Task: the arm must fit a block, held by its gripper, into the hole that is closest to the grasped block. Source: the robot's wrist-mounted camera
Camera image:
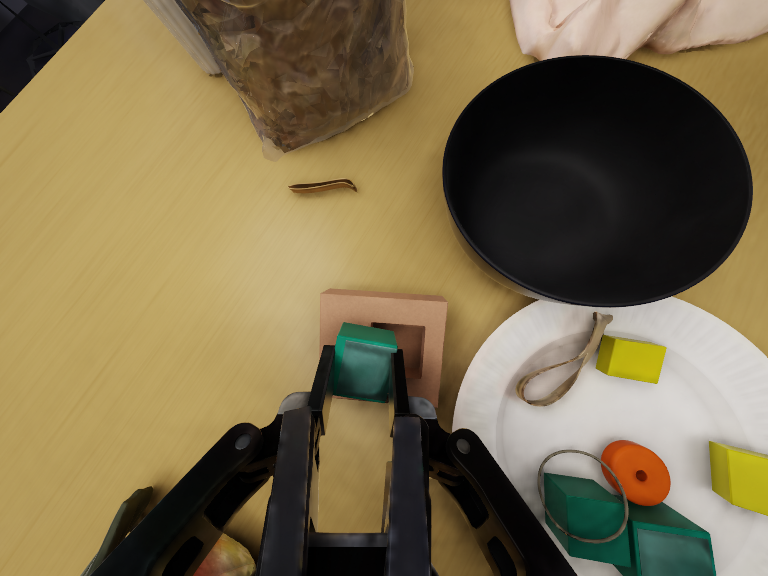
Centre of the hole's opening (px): (396, 350)
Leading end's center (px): (363, 351)
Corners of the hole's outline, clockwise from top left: (370, 322), (426, 326), (421, 379), (368, 374)
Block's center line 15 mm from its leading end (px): (362, 362)
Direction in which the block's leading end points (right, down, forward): [-0.05, -0.15, 0.99]
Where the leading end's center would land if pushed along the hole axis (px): (365, 346)
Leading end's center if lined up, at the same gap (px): (396, 356)
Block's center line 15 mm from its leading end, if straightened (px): (359, 362)

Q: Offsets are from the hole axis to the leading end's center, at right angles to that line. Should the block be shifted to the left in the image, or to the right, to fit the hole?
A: It should be shifted to the right.

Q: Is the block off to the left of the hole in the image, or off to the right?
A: It's off to the left.

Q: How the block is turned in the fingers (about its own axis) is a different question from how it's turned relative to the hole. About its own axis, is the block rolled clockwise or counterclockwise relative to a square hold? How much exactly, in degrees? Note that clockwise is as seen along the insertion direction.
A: 8 deg clockwise

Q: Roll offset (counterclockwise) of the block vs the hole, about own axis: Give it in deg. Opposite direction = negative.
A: -9

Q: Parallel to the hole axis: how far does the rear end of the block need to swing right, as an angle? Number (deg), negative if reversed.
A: -6

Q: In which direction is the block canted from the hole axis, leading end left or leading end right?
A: Left
